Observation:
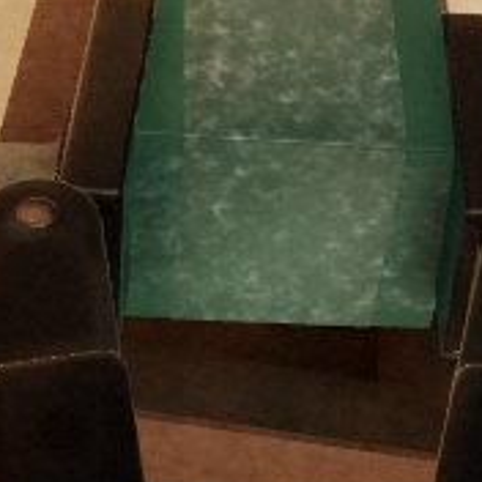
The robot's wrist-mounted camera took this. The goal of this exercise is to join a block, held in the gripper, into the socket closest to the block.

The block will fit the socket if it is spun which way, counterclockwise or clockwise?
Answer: clockwise
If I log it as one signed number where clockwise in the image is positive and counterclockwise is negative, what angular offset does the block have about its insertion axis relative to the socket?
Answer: -2°
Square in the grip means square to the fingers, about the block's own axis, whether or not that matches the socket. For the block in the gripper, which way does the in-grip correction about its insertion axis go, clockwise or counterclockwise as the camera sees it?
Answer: clockwise
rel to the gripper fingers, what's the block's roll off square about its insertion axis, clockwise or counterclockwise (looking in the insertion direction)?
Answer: counterclockwise
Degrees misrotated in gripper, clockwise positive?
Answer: -2°
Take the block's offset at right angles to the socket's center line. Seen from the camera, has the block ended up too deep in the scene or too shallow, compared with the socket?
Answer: Too shallow
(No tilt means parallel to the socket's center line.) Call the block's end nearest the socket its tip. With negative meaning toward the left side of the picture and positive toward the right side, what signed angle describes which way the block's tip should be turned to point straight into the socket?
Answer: -8°
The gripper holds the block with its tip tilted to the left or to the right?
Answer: The tip is tilted to the right.
